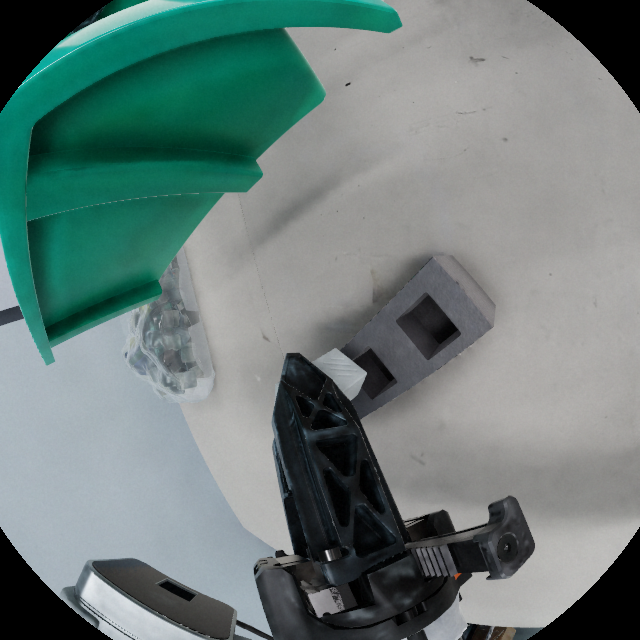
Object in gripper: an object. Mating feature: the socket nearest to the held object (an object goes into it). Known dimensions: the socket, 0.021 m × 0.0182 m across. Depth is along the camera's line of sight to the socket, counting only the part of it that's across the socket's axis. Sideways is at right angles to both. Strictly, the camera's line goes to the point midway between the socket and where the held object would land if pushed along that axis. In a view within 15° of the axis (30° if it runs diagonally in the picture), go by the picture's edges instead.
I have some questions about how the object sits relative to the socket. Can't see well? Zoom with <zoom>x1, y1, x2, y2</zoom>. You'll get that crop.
<zoom>270, 290, 420, 440</zoom>
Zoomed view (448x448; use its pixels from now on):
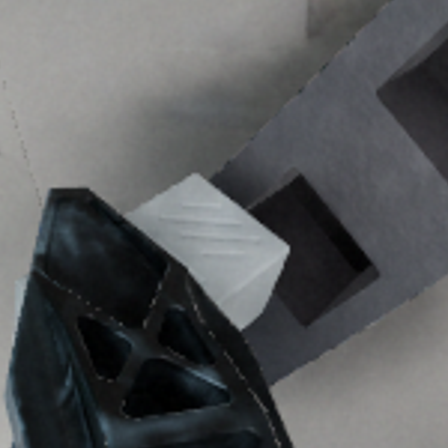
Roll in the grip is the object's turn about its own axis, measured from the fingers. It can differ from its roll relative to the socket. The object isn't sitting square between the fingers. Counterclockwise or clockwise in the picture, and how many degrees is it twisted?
Counterclockwise, 6°
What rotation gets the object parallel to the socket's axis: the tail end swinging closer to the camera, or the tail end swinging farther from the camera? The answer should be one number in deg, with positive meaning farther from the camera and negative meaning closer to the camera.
-11
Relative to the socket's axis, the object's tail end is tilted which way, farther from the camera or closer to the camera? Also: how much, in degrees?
11° farther
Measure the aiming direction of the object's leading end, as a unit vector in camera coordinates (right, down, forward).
[0.70, -0.34, 0.62]
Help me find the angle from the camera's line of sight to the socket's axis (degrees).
37
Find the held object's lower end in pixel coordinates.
(230, 243)
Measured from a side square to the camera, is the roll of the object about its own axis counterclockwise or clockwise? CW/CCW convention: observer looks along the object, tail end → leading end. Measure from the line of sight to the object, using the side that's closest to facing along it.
counterclockwise
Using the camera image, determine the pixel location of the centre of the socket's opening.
(299, 250)
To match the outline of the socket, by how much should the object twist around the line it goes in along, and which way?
Clockwise, 20°.
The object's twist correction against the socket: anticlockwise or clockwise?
The twist correction is clockwise.
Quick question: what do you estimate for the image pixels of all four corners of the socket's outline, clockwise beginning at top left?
(224, 227), (294, 164), (382, 275), (303, 329)
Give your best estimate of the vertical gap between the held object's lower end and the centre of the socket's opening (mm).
4.0
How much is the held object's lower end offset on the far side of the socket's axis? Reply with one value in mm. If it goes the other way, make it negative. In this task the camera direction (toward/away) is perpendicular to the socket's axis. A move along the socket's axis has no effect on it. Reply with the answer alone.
6.8
